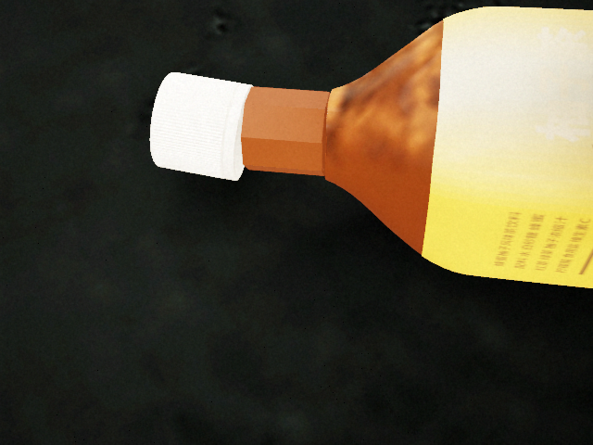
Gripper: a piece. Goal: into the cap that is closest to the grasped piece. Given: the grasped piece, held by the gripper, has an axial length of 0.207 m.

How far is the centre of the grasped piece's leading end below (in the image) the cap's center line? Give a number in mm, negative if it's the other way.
-2

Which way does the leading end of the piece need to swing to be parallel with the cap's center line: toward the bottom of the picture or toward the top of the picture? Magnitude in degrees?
up, 5°

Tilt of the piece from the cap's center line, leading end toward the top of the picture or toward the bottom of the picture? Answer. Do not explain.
down

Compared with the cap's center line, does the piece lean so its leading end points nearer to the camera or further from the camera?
further

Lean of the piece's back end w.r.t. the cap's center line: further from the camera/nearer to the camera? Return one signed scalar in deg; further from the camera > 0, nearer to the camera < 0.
-3

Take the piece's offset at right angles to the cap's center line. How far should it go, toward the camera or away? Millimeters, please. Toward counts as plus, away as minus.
-18 mm

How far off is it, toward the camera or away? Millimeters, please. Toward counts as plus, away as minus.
+18 mm

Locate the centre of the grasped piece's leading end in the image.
[250, 128]

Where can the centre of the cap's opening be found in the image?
[244, 133]

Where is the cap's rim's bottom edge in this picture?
[237, 174]

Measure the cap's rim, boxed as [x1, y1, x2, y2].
[234, 92, 253, 174]

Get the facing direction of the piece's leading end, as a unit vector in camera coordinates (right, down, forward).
[-0.99, -0.09, 0.14]

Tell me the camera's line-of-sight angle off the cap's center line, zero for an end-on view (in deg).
81°

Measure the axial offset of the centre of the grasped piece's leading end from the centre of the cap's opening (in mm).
4 mm

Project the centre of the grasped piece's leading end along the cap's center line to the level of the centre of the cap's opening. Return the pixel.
[235, 126]
